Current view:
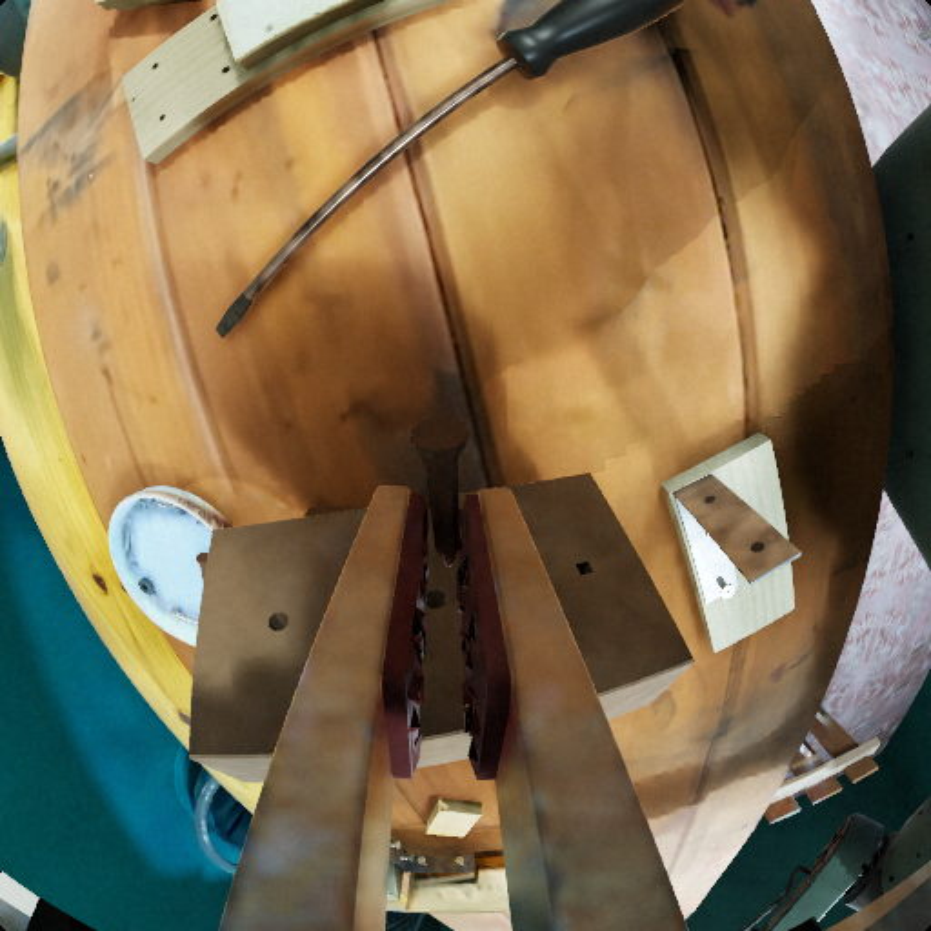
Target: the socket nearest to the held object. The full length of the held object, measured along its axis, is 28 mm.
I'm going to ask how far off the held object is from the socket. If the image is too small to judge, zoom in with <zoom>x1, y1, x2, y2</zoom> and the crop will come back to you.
<zoom>260, 380, 640, 760</zoom>
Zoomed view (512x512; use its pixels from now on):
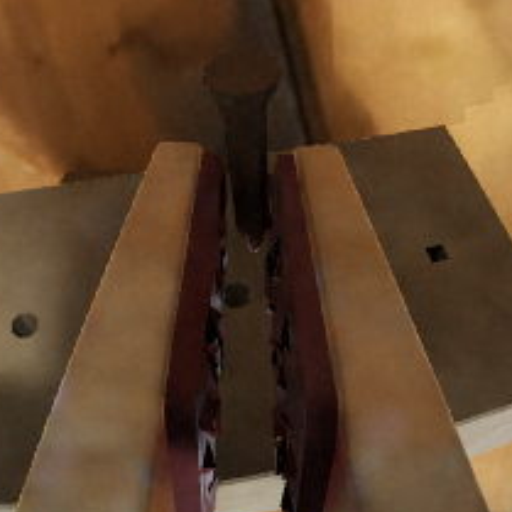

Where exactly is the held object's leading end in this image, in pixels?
(253,249)

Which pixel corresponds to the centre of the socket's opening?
(236,295)

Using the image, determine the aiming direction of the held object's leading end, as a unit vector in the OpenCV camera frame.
[0.02, 0.80, 0.61]

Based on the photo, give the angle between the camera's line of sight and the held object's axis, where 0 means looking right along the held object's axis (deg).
40.2

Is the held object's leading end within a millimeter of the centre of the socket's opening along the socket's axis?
No

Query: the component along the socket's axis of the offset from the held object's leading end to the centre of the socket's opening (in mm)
24.4

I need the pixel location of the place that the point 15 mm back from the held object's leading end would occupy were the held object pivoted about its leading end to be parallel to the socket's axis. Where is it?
(251,172)

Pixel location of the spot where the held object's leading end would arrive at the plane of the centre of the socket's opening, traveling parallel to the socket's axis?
(256,334)

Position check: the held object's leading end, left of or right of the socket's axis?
Right

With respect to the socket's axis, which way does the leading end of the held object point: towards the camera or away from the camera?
Towards

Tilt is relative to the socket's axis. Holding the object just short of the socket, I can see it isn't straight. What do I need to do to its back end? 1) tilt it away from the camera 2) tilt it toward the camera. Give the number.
2

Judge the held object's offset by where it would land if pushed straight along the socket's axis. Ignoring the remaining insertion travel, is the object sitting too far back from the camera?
No.
